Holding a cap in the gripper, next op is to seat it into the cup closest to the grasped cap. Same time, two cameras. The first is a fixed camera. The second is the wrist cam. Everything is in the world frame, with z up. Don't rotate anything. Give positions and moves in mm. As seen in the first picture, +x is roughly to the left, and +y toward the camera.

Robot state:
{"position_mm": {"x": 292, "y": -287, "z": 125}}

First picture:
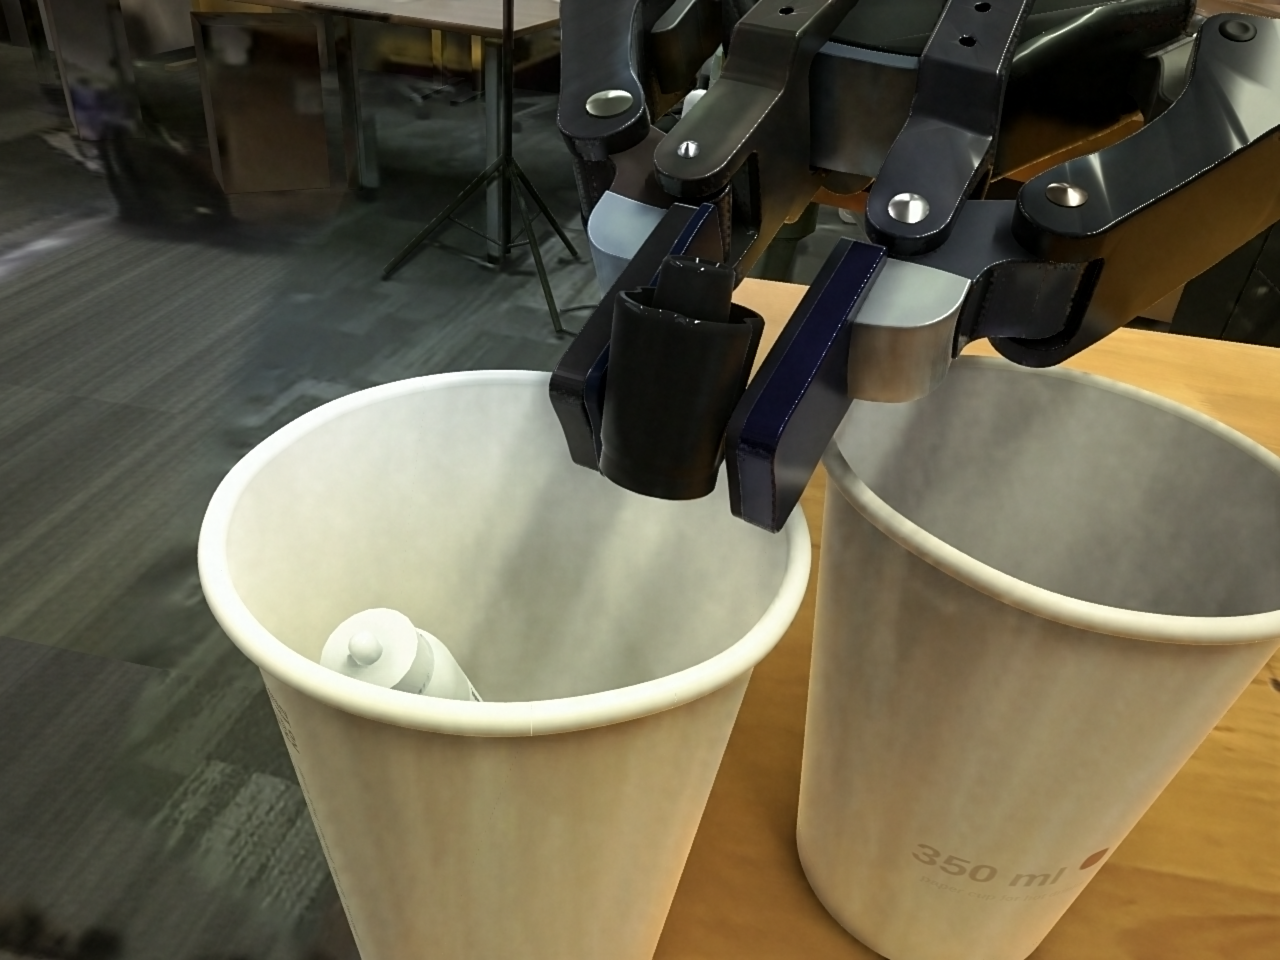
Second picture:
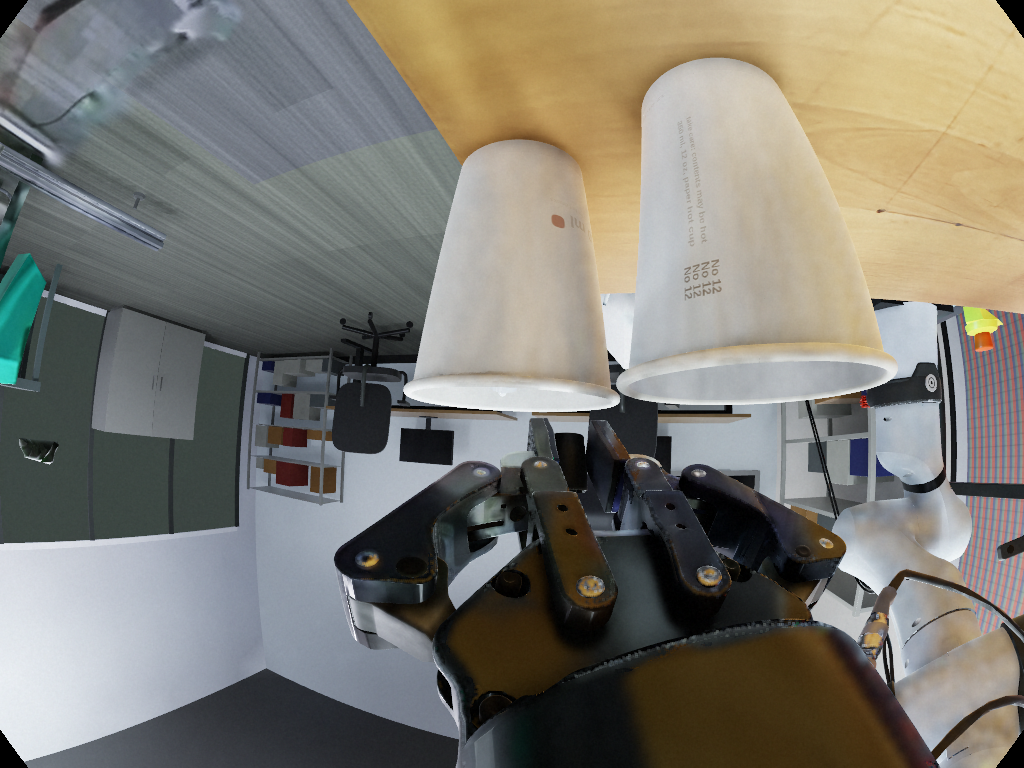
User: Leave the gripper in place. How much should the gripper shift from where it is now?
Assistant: {"x": 0, "y": 0, "z": 0}
